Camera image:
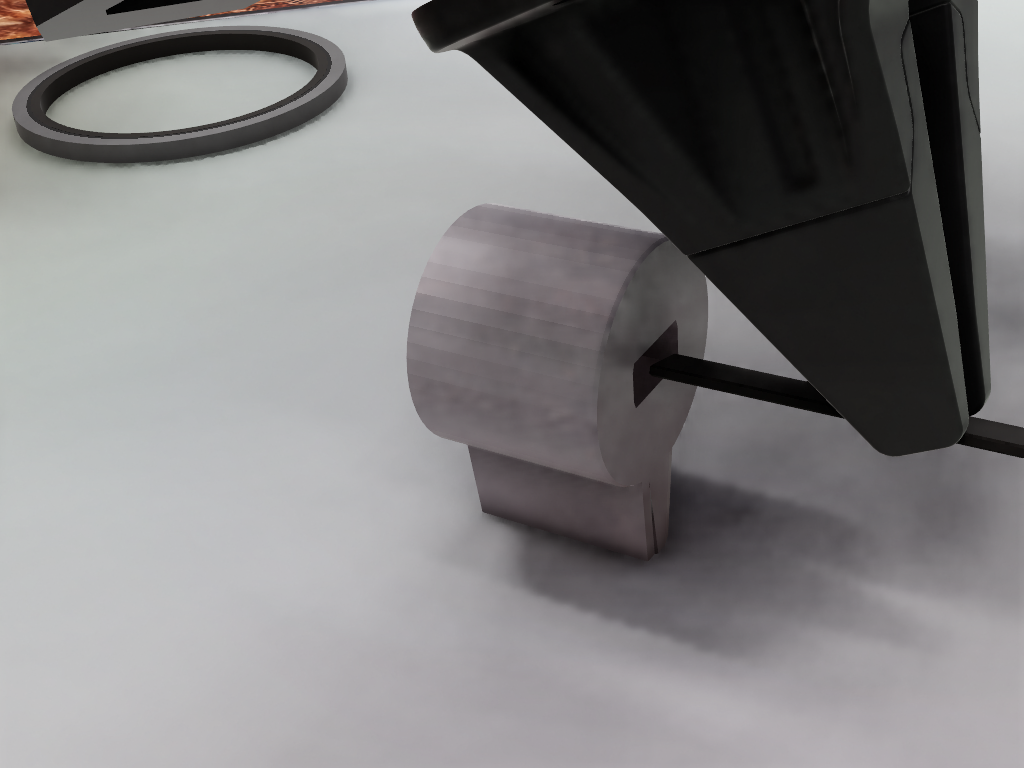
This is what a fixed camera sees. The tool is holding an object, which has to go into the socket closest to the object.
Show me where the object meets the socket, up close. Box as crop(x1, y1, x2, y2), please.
crop(580, 220, 870, 510)
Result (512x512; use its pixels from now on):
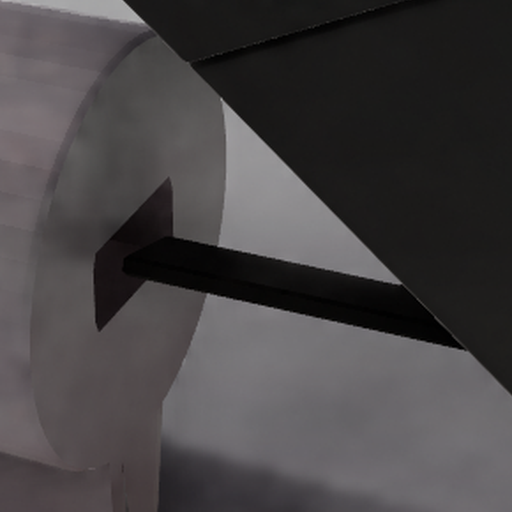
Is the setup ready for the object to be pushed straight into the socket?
No. Twist the object 17.5° counterclockwise, as seen from its back end. Then slide it straight in.
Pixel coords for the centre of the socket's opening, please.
(134, 253)
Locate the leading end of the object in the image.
(143, 254)
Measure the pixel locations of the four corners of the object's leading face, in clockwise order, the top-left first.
(122, 255), (165, 234), (163, 253), (120, 275)
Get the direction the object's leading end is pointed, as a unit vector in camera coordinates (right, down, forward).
[-0.87, -0.21, 0.45]
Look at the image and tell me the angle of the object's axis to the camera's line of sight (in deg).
68.8°
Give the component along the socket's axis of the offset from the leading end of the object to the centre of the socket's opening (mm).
0.8 mm
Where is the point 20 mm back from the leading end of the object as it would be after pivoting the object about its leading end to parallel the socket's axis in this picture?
(385, 309)
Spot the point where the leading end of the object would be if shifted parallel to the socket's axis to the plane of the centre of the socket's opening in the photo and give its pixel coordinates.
(134, 252)
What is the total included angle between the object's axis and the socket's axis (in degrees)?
1.5°
